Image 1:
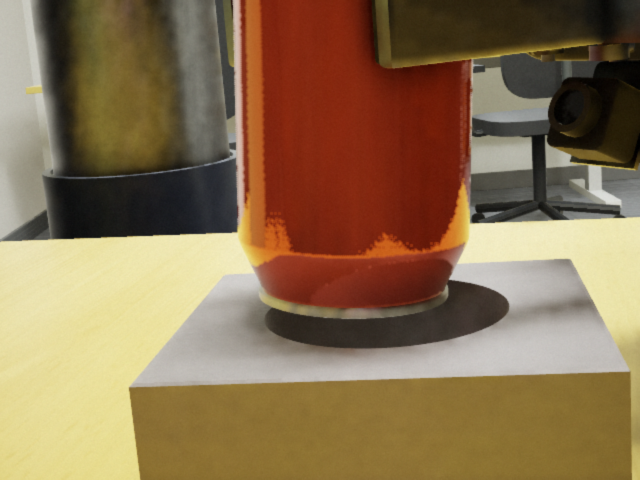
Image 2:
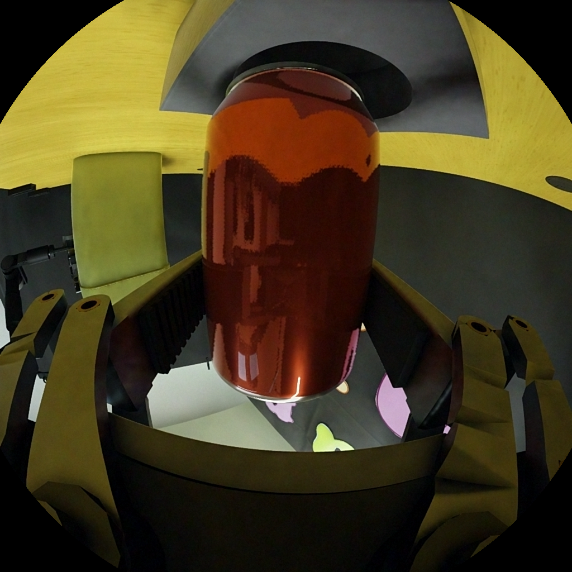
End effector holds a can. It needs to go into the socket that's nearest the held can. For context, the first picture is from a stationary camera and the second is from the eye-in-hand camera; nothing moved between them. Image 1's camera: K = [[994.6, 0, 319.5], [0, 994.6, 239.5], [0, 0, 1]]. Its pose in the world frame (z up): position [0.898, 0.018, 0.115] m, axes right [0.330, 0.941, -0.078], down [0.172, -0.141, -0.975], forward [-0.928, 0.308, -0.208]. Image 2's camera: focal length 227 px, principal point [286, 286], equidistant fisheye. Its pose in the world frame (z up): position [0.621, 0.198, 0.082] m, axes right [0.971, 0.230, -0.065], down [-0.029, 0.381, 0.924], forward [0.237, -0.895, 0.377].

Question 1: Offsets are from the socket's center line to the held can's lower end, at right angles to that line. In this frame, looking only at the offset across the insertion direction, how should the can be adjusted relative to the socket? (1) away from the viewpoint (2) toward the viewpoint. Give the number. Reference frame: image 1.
2
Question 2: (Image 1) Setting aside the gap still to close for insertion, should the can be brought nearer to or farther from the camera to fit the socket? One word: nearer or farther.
nearer
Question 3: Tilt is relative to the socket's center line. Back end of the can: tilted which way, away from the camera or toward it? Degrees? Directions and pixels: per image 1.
Away from the camera, 2°
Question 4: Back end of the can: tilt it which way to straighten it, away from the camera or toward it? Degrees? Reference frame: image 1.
Toward the camera, 2°
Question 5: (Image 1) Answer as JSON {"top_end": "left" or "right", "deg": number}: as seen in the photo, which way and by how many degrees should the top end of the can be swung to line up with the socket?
{"top_end": "left", "deg": 4}
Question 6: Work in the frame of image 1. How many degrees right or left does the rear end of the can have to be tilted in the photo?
4° left.
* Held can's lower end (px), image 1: [353, 294]
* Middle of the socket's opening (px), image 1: [385, 309]
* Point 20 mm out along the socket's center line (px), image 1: [381, 238]
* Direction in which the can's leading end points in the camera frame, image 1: [0.01, 0.98, 0.18]
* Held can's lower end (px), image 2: [294, 99]
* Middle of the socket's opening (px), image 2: [322, 92]
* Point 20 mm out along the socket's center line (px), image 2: [320, 137]
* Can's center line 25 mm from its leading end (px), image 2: [292, 155]
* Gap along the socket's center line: 3 mm
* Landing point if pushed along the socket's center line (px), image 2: [295, 93]
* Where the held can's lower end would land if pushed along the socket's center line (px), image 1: [354, 304]
